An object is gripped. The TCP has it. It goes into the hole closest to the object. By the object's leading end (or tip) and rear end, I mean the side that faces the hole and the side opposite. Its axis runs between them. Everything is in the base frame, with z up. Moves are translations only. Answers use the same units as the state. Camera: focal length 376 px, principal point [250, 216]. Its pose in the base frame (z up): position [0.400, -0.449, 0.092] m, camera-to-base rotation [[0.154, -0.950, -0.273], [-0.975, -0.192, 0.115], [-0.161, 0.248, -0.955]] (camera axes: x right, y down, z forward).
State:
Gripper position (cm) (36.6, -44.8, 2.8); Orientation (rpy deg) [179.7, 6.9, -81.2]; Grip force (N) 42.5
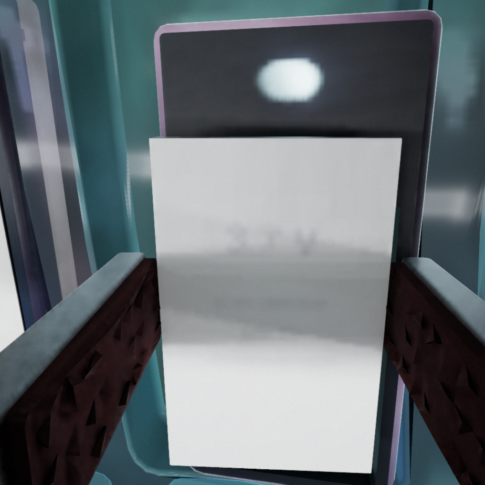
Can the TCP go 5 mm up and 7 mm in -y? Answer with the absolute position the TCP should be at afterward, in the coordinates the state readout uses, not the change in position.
(36.6, -45.5, 3.3)

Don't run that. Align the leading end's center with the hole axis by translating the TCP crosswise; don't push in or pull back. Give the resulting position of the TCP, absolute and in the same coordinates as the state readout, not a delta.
(35.3, -45.3, 2.8)
